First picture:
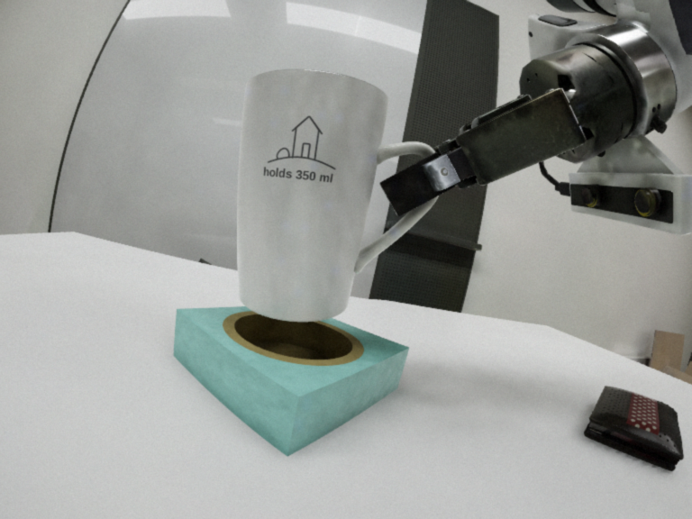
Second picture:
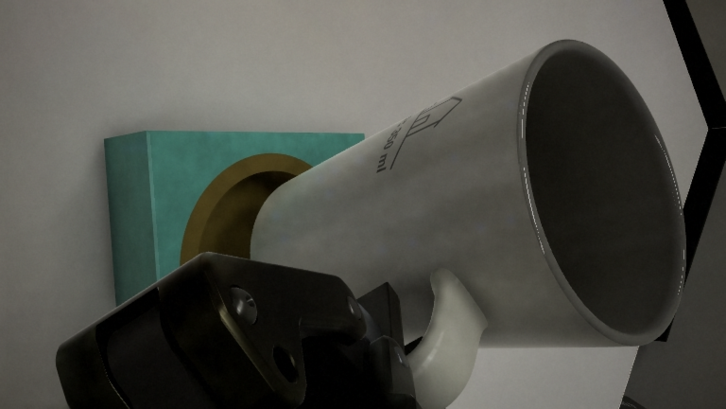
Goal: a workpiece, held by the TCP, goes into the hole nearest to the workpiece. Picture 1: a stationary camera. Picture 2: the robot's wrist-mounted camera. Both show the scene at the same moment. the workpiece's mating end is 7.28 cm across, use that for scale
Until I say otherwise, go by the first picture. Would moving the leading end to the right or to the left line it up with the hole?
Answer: Right

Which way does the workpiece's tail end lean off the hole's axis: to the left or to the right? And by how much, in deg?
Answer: Left, 6°

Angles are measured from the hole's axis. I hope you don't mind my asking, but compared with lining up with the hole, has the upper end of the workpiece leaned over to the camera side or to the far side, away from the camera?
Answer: Camera side

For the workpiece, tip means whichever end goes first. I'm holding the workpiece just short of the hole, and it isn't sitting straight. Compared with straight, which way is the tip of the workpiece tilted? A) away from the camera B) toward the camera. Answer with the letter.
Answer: A

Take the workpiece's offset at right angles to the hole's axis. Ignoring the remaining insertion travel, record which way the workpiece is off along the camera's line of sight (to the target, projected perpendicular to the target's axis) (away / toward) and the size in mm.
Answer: Away, 2.7 mm

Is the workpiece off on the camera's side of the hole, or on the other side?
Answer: the other side

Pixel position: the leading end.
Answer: (293, 297)

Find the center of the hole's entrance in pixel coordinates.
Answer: (294, 333)

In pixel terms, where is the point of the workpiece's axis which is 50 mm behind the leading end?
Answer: (300, 219)

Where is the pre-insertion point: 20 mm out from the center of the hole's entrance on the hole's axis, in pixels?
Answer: (299, 304)

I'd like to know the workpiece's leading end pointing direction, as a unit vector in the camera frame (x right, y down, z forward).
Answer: [-0.13, 0.96, 0.24]

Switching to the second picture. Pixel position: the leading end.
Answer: (322, 260)

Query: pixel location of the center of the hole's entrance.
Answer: (277, 262)

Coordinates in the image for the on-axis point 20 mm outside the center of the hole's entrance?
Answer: (308, 264)

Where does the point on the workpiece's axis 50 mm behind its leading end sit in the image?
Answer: (410, 238)

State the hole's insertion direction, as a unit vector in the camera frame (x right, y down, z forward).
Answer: [-0.71, 0.02, 0.70]

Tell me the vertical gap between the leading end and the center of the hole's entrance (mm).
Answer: 22.9 mm

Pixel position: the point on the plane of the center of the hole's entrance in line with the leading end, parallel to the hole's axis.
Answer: (286, 258)

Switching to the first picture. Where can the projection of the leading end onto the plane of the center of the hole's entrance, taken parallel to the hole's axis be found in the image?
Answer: (287, 331)

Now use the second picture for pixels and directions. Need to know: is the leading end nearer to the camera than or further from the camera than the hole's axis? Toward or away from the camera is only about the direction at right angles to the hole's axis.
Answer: Further

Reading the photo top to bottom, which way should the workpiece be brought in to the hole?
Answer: Toward the bottom

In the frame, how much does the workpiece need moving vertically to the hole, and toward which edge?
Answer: 1.9 mm, toward the bottom edge
